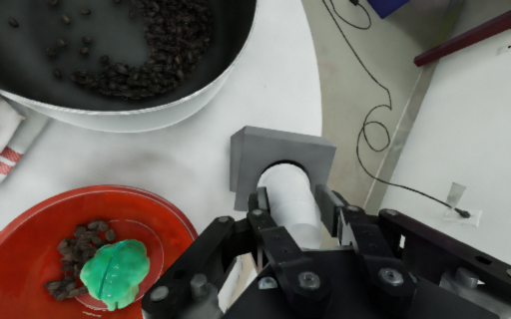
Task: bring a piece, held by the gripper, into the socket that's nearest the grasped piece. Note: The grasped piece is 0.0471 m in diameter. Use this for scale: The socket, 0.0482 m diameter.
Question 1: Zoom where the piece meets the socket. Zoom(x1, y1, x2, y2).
zoom(200, 140, 330, 270)
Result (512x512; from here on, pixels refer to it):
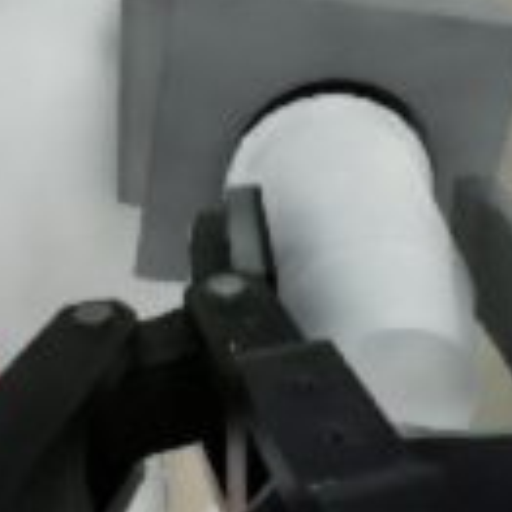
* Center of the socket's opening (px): [333, 177]
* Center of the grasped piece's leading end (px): [327, 189]
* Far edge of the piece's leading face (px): [351, 272]
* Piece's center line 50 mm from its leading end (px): [371, 322]
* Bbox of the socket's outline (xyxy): [230, 79, 436, 267]
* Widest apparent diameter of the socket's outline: 208 px
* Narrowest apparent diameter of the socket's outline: 187 px
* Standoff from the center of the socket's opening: 3 mm
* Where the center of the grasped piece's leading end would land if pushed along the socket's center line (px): [326, 184]

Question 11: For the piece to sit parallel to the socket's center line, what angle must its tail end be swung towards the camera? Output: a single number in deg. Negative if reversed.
3

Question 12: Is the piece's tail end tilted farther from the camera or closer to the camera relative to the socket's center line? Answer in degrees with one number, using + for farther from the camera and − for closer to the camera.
3

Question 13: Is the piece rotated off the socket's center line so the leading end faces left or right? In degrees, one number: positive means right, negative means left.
-1
